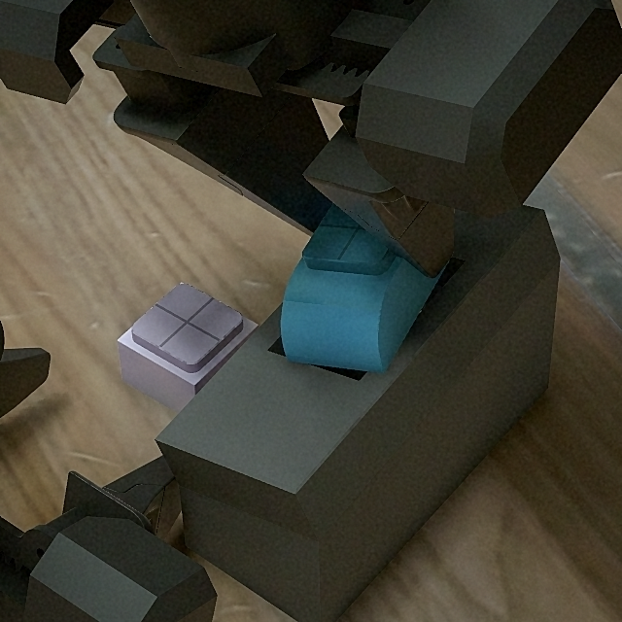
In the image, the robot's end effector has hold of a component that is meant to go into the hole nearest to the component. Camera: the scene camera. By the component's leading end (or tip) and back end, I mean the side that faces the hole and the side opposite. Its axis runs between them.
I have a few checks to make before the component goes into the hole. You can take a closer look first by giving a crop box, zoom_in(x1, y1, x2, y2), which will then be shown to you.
zoom_in(190, 110, 560, 480)
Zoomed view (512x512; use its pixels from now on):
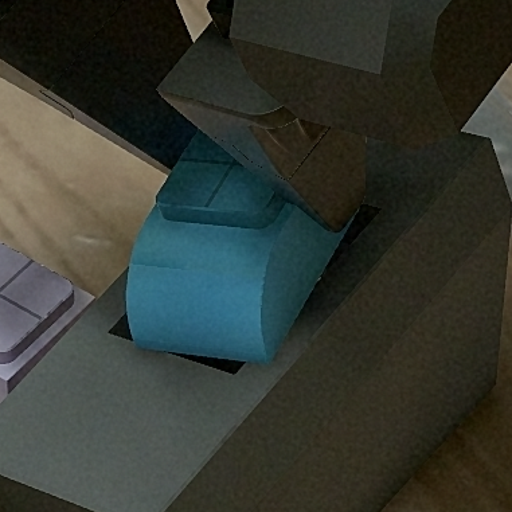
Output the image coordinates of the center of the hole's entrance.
[244, 270]
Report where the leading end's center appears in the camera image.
[250, 274]
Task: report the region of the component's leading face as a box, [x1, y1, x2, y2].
[135, 189, 363, 365]
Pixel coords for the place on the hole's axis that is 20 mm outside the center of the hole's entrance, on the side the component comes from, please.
[214, 199]
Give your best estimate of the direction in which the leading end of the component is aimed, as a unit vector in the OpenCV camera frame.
[0.31, 0.71, 0.63]
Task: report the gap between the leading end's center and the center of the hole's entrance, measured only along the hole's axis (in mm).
1.0 mm
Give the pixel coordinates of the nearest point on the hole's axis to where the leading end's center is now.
[243, 267]
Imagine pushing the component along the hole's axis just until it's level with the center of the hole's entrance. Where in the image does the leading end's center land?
[252, 277]
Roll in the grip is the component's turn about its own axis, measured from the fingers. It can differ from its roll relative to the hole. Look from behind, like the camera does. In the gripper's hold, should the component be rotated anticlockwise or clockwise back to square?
It should be rotated clockwise by 12 degrees.
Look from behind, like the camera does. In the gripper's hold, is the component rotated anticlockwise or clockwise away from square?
It's rotated anticlockwise by 12 degrees.
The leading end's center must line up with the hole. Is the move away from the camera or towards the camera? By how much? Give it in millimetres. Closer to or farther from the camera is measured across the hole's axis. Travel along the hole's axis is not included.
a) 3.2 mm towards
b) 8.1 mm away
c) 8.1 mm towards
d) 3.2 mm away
d
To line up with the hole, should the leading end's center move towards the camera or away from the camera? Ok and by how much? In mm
Away, 3.2 mm
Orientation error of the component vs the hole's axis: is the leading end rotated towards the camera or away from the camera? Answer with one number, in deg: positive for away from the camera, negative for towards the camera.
+1
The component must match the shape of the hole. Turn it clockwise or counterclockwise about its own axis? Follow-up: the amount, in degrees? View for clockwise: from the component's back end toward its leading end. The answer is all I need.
Clockwise, 12 degrees
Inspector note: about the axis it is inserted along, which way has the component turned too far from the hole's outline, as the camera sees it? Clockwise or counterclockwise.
counterclockwise
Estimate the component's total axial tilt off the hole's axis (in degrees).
1 degree
